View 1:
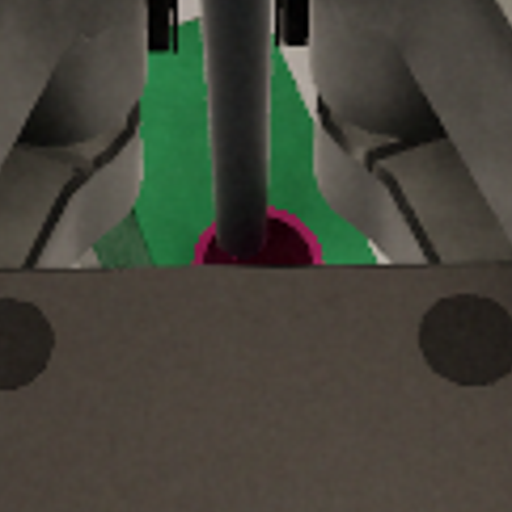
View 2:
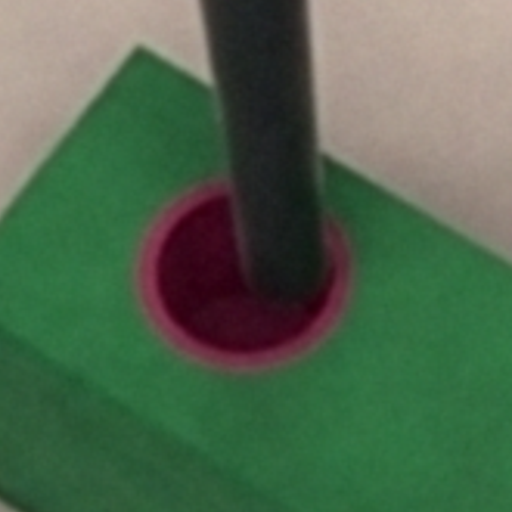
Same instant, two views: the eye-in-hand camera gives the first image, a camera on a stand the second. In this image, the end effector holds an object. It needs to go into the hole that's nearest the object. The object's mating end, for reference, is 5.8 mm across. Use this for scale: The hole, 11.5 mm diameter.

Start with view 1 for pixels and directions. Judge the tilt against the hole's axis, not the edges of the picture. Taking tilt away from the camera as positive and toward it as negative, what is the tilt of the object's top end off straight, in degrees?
-5°
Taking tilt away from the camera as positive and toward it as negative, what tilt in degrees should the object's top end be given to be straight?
+5°
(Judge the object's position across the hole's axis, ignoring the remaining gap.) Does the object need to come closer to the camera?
Yes.
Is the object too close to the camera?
No.
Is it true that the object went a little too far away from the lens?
Yes
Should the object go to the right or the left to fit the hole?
It should go to the right.
